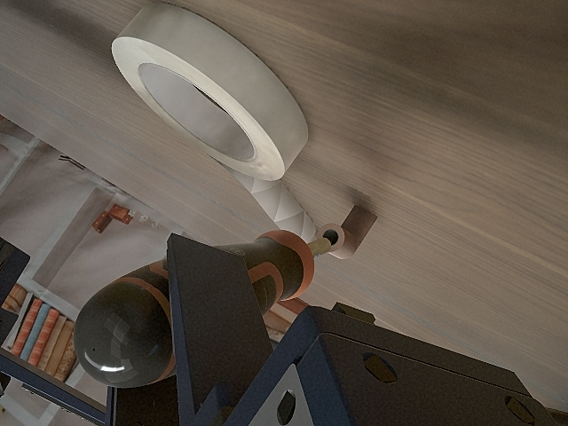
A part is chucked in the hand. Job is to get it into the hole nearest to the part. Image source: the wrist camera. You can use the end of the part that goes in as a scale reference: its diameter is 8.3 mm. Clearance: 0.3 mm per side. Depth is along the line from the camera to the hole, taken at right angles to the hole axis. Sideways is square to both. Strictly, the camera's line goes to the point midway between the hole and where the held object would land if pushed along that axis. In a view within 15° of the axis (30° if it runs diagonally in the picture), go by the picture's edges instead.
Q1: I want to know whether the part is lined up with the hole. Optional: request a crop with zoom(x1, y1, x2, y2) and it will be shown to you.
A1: zoom(280, 200, 380, 300)
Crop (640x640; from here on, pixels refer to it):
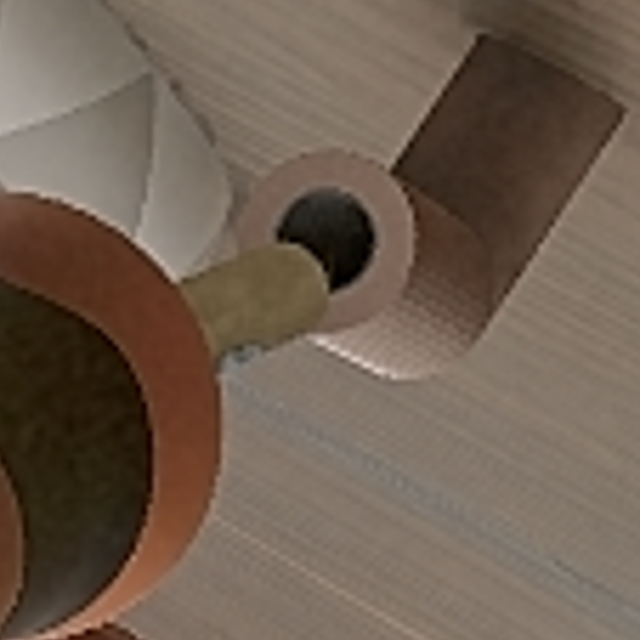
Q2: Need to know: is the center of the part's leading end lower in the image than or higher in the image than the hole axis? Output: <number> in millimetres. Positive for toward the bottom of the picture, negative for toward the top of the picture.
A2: 5.5
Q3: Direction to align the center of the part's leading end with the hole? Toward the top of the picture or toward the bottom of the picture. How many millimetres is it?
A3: up, 5.5 mm
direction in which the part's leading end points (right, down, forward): [0.44, -0.12, 0.89]
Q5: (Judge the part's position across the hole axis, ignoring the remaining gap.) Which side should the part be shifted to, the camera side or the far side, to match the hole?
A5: The far side, 5.9 mm.
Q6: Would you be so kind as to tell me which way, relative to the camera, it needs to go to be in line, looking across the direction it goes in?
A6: Away from the camera
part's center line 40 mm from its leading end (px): (81, 381)
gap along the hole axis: 21.4 mm
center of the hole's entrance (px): (325, 241)
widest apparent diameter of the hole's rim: 100 px
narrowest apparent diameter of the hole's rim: 95 px
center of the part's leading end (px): (283, 290)
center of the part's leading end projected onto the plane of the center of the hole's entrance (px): (349, 325)
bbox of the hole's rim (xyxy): [276, 192, 373, 290]
